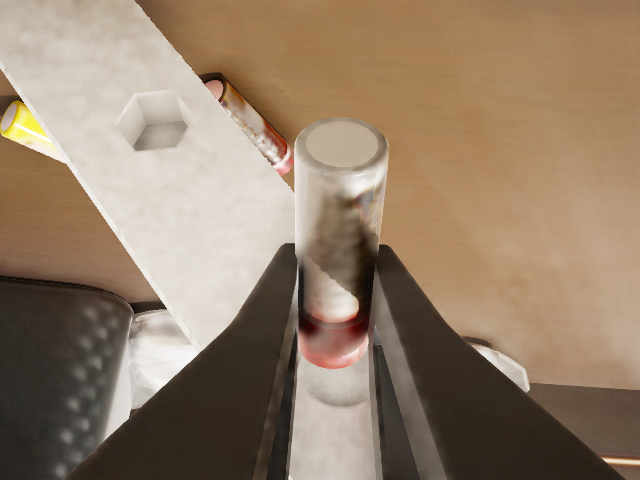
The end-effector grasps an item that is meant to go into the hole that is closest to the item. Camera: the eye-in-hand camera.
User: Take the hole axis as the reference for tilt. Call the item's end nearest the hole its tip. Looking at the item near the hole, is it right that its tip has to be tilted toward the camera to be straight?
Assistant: No
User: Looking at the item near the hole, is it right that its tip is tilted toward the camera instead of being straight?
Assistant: Yes
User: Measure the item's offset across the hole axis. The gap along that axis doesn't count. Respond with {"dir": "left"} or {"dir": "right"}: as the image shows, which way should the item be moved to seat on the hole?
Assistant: {"dir": "right"}
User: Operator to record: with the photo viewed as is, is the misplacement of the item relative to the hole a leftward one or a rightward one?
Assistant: Leftward
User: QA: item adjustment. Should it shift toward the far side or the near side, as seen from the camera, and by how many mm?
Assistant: Near side, 1.6 mm
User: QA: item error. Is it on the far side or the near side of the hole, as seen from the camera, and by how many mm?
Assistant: Far side, 1.6 mm
